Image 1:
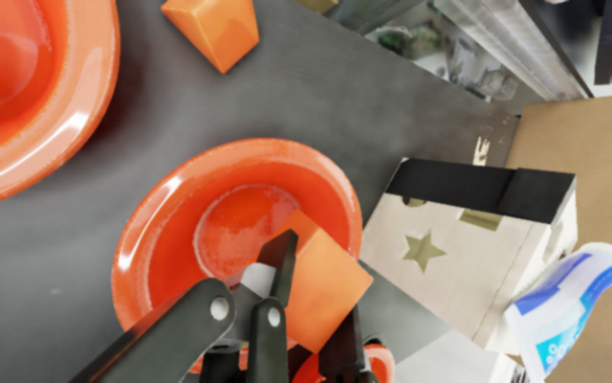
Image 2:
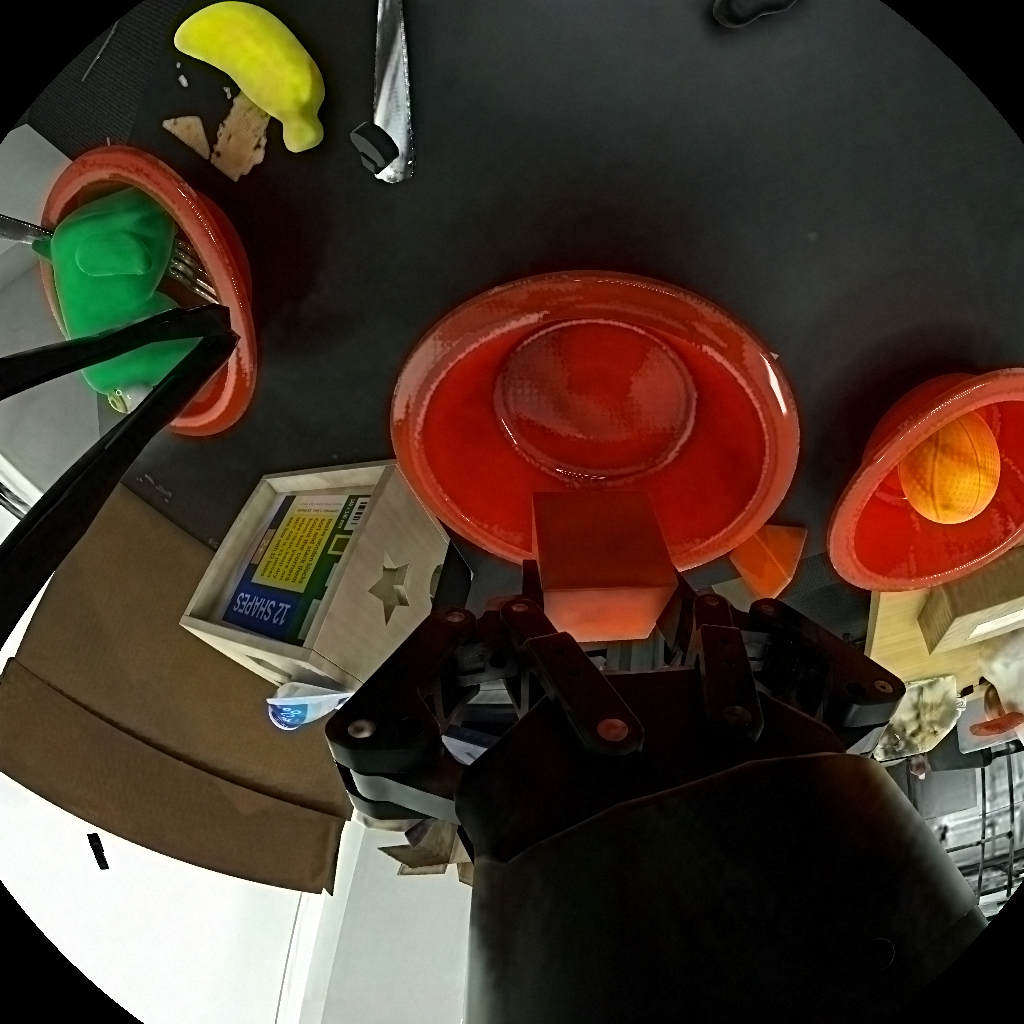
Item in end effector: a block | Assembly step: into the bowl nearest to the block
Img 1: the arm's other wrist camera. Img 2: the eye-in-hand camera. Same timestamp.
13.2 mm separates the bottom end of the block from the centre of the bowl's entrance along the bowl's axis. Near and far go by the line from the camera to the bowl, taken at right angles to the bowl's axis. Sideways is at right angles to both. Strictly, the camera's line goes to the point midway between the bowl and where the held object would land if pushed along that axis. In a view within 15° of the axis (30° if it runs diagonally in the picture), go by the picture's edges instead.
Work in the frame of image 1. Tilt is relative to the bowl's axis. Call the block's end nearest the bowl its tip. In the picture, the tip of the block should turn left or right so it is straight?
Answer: left
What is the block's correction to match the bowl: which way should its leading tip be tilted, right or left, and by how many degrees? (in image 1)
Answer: Left, 3 degrees
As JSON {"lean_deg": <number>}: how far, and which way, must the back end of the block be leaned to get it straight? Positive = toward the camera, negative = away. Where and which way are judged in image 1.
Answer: {"lean_deg": -10}
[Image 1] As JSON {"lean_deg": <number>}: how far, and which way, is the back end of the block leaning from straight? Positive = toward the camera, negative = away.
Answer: {"lean_deg": 10}
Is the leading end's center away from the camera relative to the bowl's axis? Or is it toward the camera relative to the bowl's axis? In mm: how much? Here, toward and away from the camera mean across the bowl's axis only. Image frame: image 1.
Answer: Toward, 4 mm
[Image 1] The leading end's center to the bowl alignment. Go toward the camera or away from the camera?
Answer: Away
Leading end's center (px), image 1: (295, 254)
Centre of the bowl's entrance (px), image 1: (275, 263)
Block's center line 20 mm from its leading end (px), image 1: (306, 268)
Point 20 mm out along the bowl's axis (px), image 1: (285, 279)
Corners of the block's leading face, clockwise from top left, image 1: (296, 207), (338, 247), (295, 299), (245, 262)
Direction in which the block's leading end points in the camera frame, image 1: [-0.36, -0.12, 0.93]
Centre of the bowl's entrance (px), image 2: (588, 478)
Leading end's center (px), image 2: (585, 525)
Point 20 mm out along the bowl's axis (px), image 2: (584, 516)
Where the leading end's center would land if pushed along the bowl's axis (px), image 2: (587, 502)
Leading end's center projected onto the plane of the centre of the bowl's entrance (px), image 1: (288, 245)
